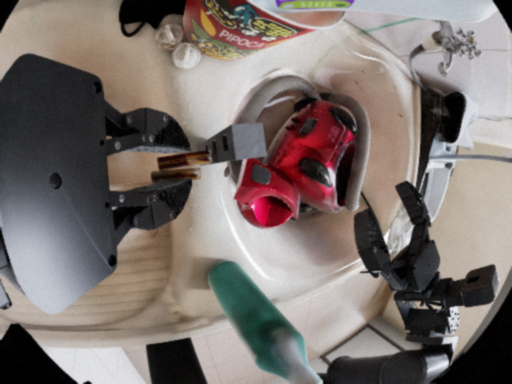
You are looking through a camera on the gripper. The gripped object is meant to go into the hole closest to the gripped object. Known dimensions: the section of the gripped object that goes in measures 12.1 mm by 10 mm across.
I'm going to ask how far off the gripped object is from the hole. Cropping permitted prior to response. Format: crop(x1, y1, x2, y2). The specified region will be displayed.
crop(150, 110, 250, 210)
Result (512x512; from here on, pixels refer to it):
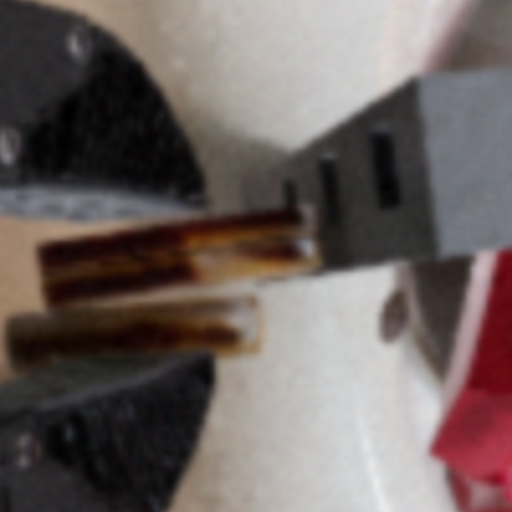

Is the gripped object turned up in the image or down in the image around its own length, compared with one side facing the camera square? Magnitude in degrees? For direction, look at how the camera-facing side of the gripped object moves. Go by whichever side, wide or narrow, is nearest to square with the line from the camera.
Hard to tell from this view: somewhere between 13° up and 26° down. A closer look or another angle would help.

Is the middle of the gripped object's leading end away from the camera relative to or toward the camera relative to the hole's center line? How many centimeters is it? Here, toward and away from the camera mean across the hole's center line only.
Unclear from this view: probably between 0.4 cm toward and 1.2 cm away. A closer look or another angle would help.

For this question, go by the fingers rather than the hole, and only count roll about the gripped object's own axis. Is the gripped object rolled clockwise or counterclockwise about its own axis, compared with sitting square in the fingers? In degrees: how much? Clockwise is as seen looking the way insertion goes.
Unclear from this view: somewhere between 12° clockwise and 27° counterclockwise. A closer look or another angle would help.

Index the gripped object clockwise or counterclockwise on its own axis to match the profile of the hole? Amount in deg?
Hard to tell from this view: somewhere between 39° clockwise and 0°. I'd look again from closer, or from another side.

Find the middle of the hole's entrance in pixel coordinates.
(330, 190)

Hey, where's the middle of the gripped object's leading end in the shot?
(313, 238)

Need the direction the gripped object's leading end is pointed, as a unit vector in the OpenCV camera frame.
[0.90, -0.17, 0.41]

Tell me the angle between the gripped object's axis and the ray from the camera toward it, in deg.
77

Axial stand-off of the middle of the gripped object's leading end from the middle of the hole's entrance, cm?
0.2 cm

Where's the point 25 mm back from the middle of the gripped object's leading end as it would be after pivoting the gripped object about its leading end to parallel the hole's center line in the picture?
(188, 256)

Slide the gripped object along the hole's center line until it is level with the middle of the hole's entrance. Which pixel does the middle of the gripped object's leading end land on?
(325, 236)
